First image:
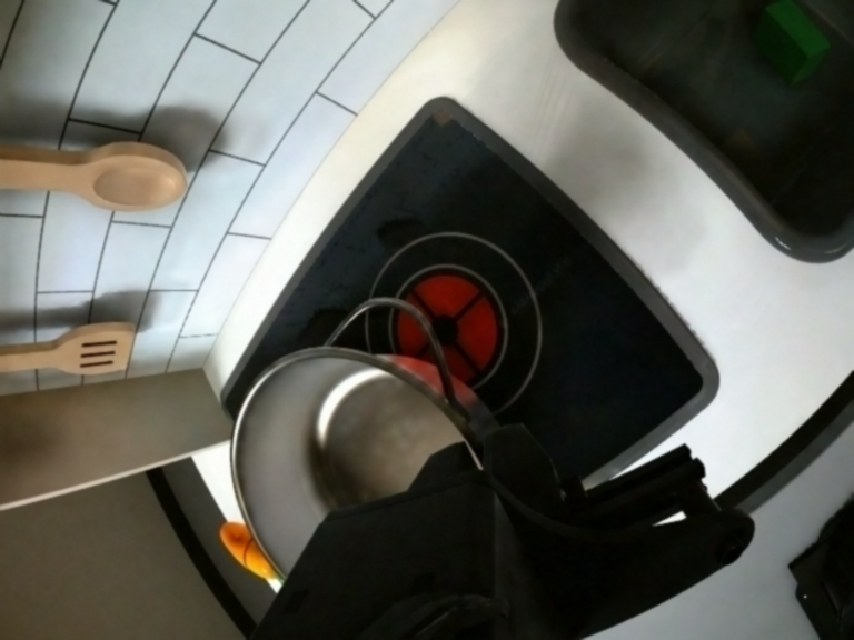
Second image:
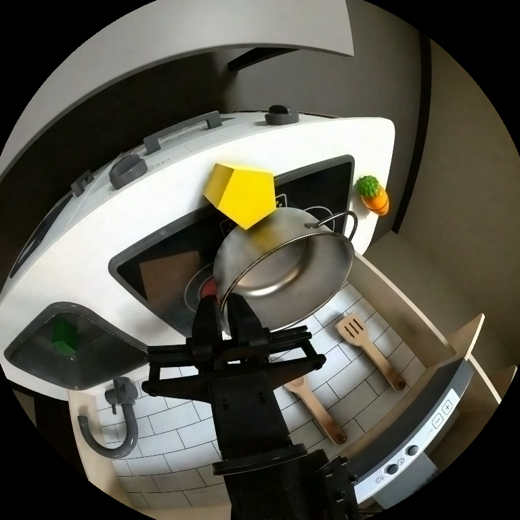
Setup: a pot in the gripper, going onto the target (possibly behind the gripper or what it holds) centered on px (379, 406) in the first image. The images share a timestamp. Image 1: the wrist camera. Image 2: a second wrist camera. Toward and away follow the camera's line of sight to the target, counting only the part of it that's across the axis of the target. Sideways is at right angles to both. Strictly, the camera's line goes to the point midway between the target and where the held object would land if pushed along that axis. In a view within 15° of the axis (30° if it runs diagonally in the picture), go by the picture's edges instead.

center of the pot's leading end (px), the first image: (403,468)
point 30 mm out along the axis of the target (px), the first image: (342,422)
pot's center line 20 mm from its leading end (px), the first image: (382,483)
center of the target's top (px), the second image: (266,263)
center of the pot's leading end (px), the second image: (267,254)
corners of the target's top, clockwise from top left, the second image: (113,269), (352,160), (336,259), (198,341)
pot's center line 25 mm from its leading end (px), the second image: (279,272)
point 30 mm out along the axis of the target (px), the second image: (280,280)
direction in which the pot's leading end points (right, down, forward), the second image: [-0.38, -0.65, 0.66]
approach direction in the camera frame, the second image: [-0.49, -0.61, 0.62]
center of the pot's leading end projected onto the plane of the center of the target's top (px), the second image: (258,243)
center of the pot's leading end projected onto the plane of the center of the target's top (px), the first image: (421,454)
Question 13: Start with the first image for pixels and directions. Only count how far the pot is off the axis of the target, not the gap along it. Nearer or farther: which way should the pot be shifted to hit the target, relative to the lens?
Farther
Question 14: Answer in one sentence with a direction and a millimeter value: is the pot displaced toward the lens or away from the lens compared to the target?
It is displaced 8.4 mm toward the lens.
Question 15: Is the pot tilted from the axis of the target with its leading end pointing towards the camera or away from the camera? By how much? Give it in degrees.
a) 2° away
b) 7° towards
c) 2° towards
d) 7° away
d
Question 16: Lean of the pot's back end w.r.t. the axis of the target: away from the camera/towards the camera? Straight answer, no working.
towards
